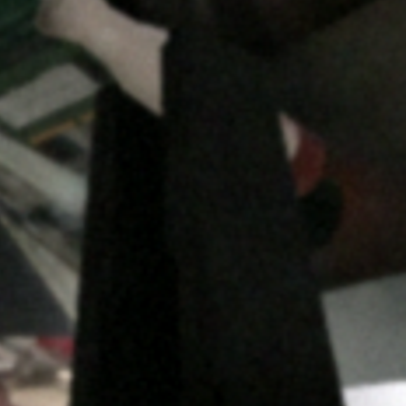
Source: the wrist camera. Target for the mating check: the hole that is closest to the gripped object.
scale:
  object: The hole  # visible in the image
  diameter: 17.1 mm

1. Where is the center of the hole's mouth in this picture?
(314, 216)

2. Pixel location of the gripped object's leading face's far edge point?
(290, 161)

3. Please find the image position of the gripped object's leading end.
(306, 170)

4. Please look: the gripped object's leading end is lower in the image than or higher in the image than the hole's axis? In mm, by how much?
higher, 7.1 mm

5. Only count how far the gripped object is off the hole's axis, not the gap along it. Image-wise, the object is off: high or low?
High

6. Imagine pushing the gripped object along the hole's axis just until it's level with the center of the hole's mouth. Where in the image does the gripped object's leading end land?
(318, 178)

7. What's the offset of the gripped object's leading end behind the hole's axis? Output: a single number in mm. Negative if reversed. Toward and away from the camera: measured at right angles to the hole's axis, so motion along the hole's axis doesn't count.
5.1
